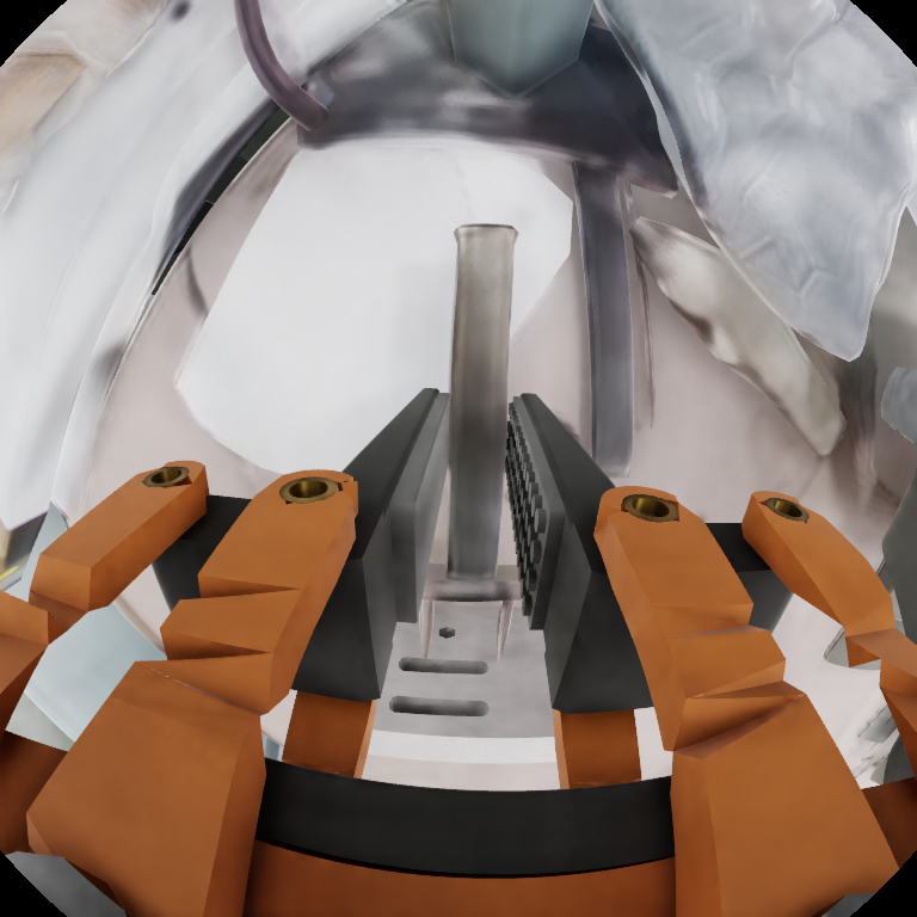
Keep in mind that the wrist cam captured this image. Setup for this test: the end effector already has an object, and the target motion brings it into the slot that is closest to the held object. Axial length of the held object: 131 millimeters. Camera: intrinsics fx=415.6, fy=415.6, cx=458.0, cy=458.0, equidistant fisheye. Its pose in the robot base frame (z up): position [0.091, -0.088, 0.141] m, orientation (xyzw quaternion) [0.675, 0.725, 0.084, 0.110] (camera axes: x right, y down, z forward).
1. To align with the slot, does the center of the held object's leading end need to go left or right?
Left
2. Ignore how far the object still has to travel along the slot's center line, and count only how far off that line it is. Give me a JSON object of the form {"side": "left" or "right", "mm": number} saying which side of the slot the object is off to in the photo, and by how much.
{"side": "right", "mm": 6.1}
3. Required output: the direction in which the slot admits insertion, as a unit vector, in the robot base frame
[1.00, 0.04, 0.00]
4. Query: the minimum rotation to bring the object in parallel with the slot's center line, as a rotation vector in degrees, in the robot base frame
[0, 4, 1]
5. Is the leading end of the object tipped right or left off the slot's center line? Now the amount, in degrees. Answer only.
1° left
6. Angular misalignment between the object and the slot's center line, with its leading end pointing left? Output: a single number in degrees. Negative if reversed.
1
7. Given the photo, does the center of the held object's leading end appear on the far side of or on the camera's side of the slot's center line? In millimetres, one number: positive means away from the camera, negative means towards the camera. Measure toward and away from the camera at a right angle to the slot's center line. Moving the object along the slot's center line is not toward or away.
-0.6
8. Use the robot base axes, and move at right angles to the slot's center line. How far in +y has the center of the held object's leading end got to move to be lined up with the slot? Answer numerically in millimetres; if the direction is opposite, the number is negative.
-6.2
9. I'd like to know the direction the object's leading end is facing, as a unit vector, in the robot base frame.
[1.00, 0.03, 0.07]
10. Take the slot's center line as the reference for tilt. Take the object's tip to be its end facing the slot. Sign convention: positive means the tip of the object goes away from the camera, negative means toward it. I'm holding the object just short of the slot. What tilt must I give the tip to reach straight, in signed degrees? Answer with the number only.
4
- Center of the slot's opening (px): (443, 666)
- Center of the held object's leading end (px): (461, 659)
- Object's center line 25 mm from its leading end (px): (465, 597)
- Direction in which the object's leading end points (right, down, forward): [-0.04, 0.98, 0.20]
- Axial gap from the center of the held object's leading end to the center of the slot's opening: 4.0 mm
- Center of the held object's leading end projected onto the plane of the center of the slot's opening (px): (461, 668)
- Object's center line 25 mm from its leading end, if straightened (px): (463, 600)
